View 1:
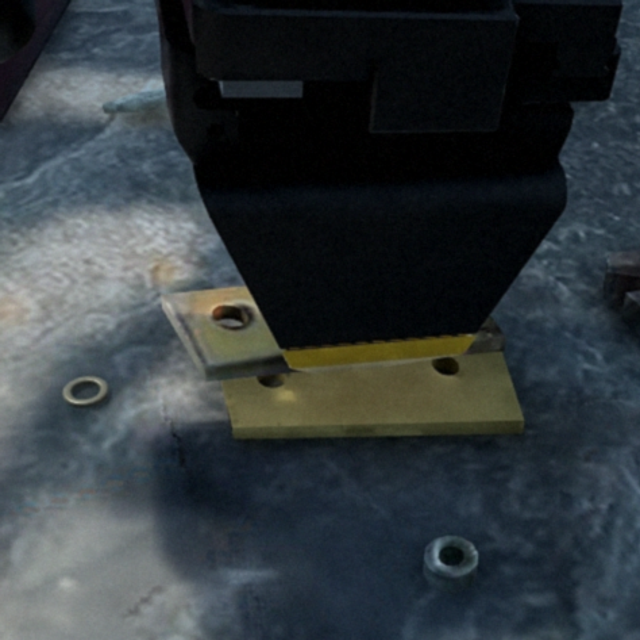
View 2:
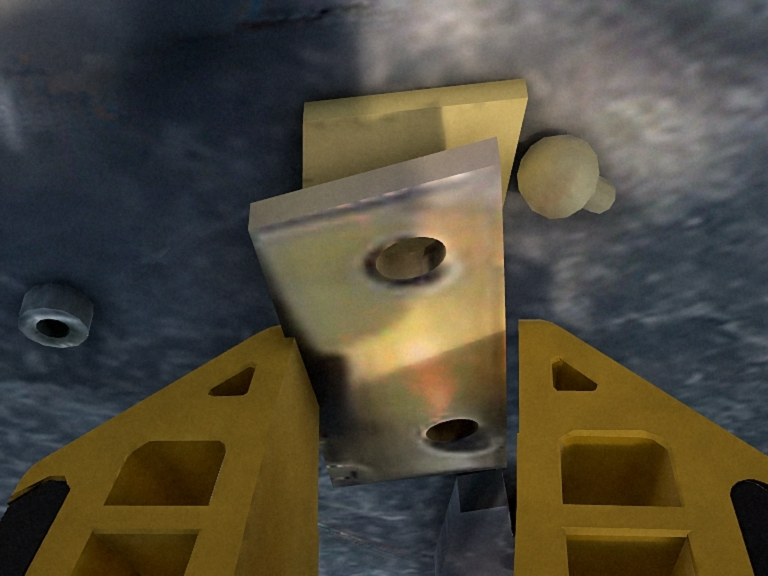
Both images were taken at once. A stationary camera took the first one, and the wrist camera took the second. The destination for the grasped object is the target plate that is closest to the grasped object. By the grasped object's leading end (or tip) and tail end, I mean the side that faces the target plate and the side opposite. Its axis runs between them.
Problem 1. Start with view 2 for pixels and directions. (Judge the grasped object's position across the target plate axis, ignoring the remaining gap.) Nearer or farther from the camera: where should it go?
farther
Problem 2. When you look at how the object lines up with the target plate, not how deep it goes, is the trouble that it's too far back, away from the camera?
No
